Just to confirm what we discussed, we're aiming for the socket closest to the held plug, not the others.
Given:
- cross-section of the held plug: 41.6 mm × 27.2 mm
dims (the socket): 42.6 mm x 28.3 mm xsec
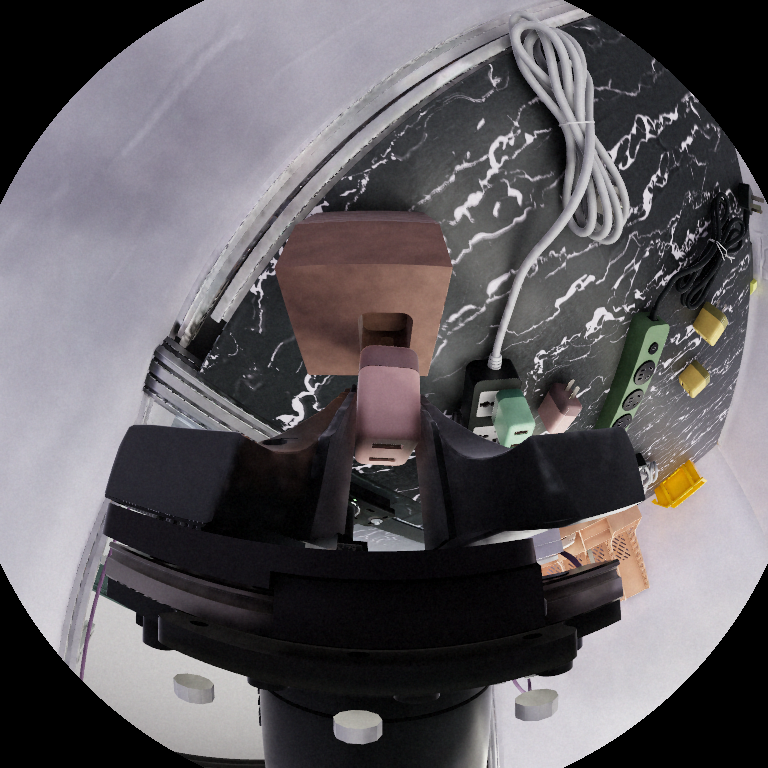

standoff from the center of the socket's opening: 3.2 mm
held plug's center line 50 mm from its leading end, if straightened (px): (385, 431)
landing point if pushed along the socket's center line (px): (385, 340)
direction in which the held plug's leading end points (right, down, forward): [0.01, -0.84, 0.54]
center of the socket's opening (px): (384, 340)
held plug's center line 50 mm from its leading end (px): (384, 430)
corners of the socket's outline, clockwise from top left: (357, 312), (414, 313), (407, 363), (361, 363)
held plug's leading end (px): (385, 345)
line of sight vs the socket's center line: 49.3°

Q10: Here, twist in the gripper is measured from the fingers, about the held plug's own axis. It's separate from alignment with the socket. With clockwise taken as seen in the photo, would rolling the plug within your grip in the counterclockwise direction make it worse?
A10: No
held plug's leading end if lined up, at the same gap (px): (384, 345)
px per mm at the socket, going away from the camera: 1.2

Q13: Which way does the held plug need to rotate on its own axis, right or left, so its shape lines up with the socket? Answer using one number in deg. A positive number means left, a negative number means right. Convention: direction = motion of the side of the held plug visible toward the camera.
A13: 6.0

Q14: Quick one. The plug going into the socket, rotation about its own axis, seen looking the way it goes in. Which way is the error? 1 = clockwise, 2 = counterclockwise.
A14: 1
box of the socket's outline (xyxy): [357, 312, 414, 363]
